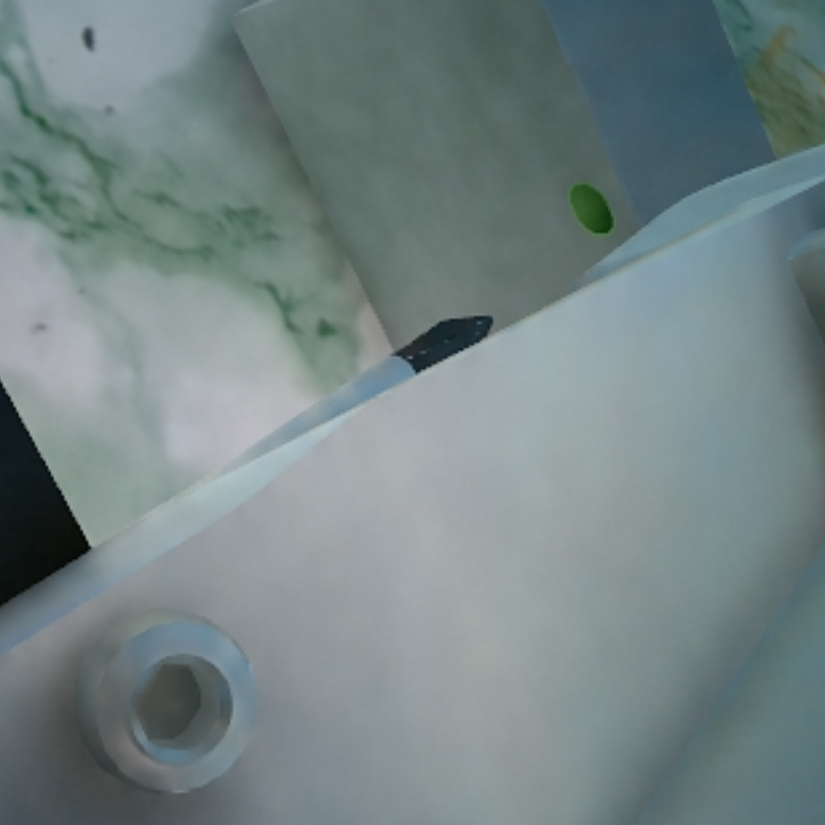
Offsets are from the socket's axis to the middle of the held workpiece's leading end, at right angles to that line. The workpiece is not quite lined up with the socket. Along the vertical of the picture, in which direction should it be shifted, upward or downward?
Upward
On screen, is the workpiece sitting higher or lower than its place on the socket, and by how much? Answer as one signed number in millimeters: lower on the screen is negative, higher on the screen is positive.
-4.0 mm
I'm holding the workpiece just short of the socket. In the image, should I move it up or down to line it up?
up
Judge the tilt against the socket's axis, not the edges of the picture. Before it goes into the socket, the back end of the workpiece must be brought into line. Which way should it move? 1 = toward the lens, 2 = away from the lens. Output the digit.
2
